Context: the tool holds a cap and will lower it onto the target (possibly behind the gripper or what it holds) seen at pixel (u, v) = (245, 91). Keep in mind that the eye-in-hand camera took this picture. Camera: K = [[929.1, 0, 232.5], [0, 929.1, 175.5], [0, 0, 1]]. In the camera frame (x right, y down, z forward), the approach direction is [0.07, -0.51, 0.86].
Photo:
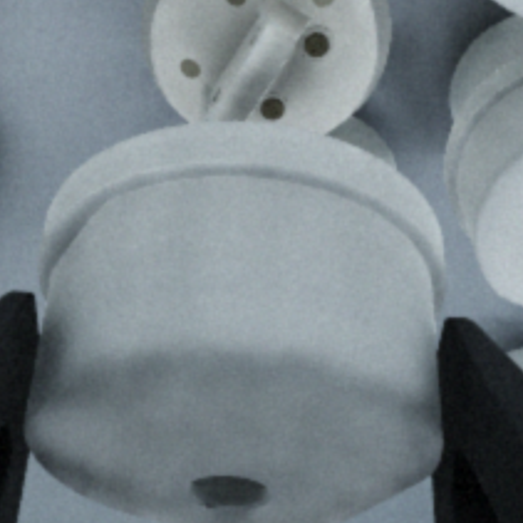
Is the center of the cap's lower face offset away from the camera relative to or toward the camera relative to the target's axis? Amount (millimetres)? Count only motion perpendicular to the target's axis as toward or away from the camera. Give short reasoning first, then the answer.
Leading end at [242, 257], target at [245, 91]
Gap along the axis ≈ 45.3 mm
Pushed straight on, it lands at [259, 103]
Its miss has a component of 9.7 px away from the camera
Scale that way ≈ 5.31 px/mm
Offset = 9.7 / 5.31 = 1.8 mm
=> away, 1.8 mm

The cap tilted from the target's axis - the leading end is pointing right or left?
left

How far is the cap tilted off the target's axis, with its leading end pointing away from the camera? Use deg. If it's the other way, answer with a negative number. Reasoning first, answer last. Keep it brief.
Leading end at [242, 257]
30 mm back along its center line: [228, 483]
If it were straight, that would be at [222, 429]
The difference has a component of 63.1 px away from the camera
At about 6.77 px/mm, that's 63.1 / 6.77 = 9.3 mm
Its tail end leans asin(9.3 / 30) = 18° that way, so its leading end points toward the camera
=> -18
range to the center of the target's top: 15.8 cm
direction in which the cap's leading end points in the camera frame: [0.05, -0.75, 0.66]
